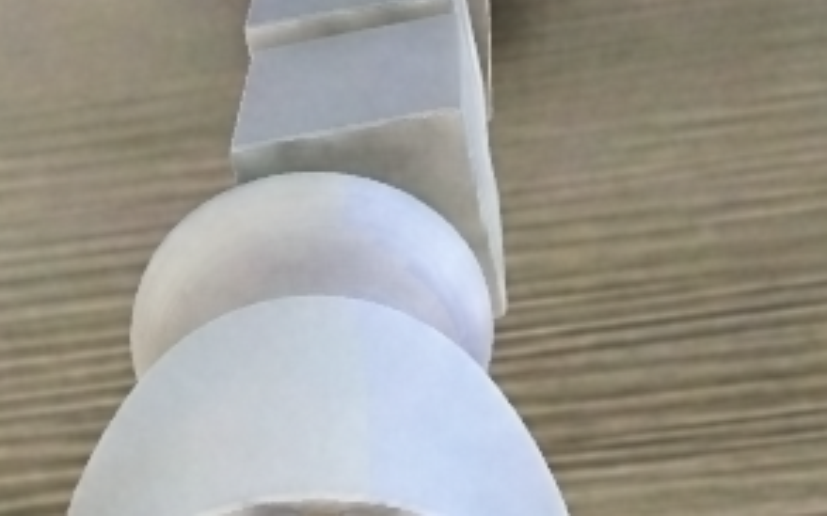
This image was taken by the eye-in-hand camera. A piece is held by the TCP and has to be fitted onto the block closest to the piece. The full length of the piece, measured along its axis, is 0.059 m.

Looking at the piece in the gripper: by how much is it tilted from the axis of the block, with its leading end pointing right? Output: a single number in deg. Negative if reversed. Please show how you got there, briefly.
Leading end at [312, 328]
20 mm back along its center line: [314, 441]
If it were straight, that would be at [301, 442]
The difference has a component of 12.8 px right
At about 9.72 px/mm, that's 12.8 / 9.72 = 1.3 mm
Its rear end leans asin(1.3 / 20) = 4° that way, so its leading end points left
Answer: -4
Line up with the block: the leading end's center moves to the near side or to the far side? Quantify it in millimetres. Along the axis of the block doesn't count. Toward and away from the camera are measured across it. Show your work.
Leading end at [312, 328], block at [369, 239]
Gap along the axis ≈ 15.7 mm
Pushed straight on, it lands at [319, 253]
Its miss has a component of 18.6 px to the far side
Scale that way ≈ 7.13 px/mm
Offset = 18.6 / 7.13 = 2.6 mm
Answer: 2.6 mm to the near side
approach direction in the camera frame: [0.06, -0.31, 0.95]
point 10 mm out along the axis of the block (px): [367, 285]
